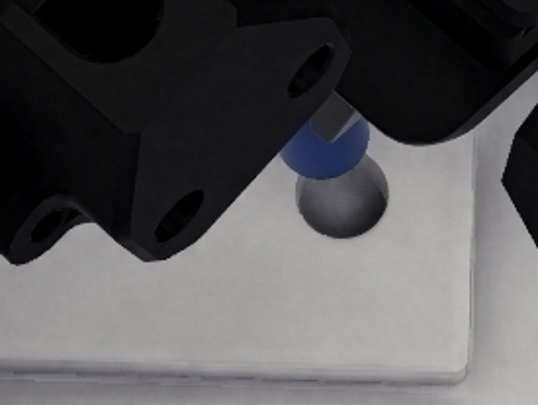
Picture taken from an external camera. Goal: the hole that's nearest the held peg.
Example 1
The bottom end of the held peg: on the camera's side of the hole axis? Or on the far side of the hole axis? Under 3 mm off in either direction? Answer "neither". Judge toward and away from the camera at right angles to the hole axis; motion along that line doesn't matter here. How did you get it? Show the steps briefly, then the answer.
Lower end at (322, 134), hole at (341, 193)
Gap along the axis ≈ 23.6 mm
Pushed straight in, it lands at (324, 171)
Its miss has a component of 21.8 px away from the camera
Scale that way ≈ 5.31 px/mm
Offset = 21.8 / 5.31 = 4.1 mm
Final answer: Far side
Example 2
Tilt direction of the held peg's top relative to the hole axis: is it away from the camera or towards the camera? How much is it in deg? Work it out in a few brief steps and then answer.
Lower end at (322, 134)
10 mm back along its center line: (316, 116)
If it were straight, that would be at (321, 117)
The difference has a component of 0.8 px away from the camera
At about 5.78 px/mm, that's 0.8 / 5.78 = 0.1 mm
Its top leans asin(0.1 / 10) = 1° that way, so its lower end points towards the camera
Final answer: 1° away
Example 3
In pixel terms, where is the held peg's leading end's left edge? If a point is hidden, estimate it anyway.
(275, 137)
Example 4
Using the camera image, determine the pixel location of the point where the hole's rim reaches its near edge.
(343, 238)
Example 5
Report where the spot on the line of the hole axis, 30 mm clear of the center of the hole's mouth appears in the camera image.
(340, 146)
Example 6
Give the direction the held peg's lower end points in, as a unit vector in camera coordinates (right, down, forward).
[0.07, 0.21, 0.97]
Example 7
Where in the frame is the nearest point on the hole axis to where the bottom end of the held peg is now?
(340, 157)
